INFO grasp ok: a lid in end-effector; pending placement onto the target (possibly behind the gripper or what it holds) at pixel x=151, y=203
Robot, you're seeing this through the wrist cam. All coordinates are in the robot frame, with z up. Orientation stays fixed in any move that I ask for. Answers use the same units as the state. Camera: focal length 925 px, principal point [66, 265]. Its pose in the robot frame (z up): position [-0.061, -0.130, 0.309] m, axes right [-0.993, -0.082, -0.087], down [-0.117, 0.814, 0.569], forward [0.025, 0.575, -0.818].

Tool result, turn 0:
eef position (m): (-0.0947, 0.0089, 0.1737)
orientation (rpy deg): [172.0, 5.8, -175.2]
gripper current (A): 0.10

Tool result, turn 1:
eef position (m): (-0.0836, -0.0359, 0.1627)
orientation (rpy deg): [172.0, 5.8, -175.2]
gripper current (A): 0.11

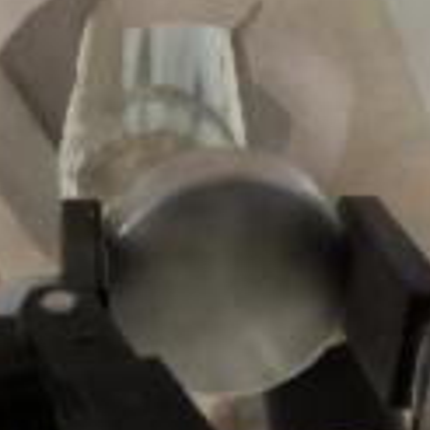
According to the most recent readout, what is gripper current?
0.11 A
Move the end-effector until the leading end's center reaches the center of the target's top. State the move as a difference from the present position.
(0.0113, 0.0075, -0.0305)
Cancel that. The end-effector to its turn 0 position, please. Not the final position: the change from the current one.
(-0.0111, 0.0448, 0.0110)
